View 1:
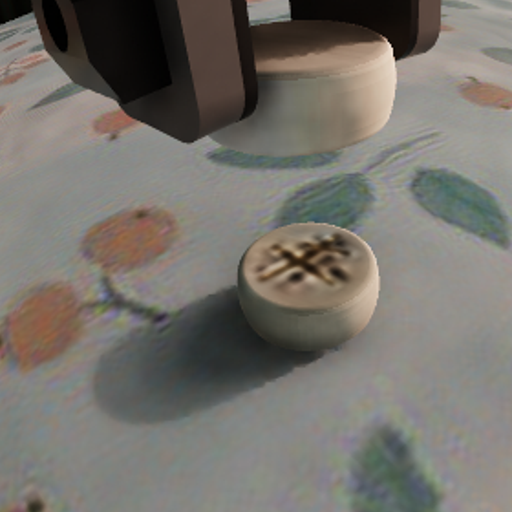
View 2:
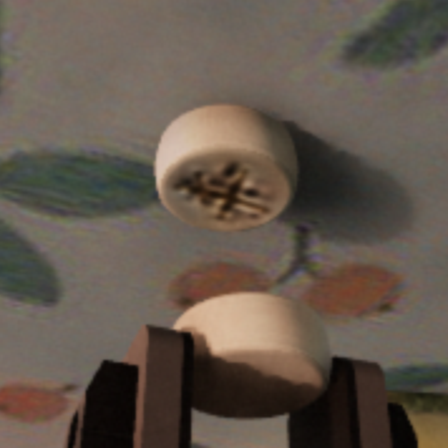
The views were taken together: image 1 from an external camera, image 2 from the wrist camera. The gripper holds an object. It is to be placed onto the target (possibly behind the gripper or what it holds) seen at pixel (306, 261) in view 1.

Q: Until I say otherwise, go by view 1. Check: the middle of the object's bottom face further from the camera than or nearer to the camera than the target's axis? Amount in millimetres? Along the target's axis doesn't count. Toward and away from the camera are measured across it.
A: 4 mm nearer
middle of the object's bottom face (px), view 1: (295, 115)
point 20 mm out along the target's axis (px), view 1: (299, 157)
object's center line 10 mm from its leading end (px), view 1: (290, 41)
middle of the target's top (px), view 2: (227, 193)
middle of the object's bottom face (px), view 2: (249, 330)
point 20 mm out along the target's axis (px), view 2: (226, 291)
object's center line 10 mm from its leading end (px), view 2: (250, 387)
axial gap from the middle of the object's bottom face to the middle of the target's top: 28 mm
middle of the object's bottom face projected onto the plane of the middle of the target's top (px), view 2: (247, 187)
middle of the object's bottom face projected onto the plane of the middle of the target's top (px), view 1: (306, 277)
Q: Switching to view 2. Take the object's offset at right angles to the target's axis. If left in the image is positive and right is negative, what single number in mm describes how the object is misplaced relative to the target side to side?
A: -4 mm
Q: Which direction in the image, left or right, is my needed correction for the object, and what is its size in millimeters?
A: Left, 4 mm
